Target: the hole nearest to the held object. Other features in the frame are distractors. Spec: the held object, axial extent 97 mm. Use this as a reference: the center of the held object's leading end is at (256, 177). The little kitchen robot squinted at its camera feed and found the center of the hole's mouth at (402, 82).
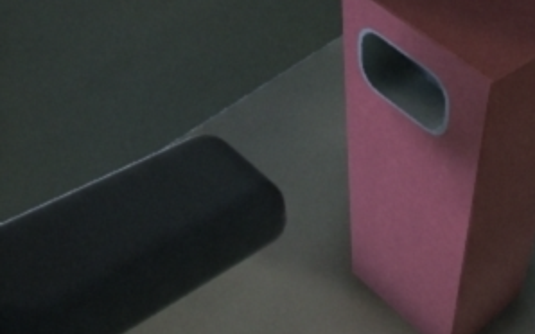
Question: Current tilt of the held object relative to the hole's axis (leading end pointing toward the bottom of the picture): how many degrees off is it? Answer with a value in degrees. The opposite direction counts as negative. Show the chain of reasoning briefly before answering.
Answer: Leading end at (256, 177)
30 mm back along its center line: (83, 269)
If it were straight, that would be at (84, 270)
The difference has a component of 1.5 px toward the top of the picture
At about 6.6 px/mm, that's 1.5 / 6.6 = 0.2 mm
Its back end leans asin(0.2 / 30) = 0° that way
So: 0

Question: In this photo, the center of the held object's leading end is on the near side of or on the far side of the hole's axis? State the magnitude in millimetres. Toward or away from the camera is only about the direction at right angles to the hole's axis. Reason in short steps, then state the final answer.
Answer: Leading end at (256, 177), hole at (402, 82)
Gap along the axis ≈ 33.2 mm
Pushed straight in, it lands at (394, 102)
Its miss has a component of 16.7 px to the far side
Scale that way ≈ 2.48 px/mm
Offset = 16.7 / 2.48 = 6.7 mm
So: 6.7 mm to the far side

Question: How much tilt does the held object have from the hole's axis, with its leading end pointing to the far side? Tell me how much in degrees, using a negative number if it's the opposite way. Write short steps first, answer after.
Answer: Leading end at (256, 177)
30 mm back along its center line: (83, 269)
If it were straight, that would be at (84, 270)
The difference has a component of 0.3 px to the near side
At about 0.86 px/mm, that's 0.3 / 0.86 = 0.3 mm
Its back end leans asin(0.3 / 30) = 1° that way, so its leading end points to the far side
So: 1
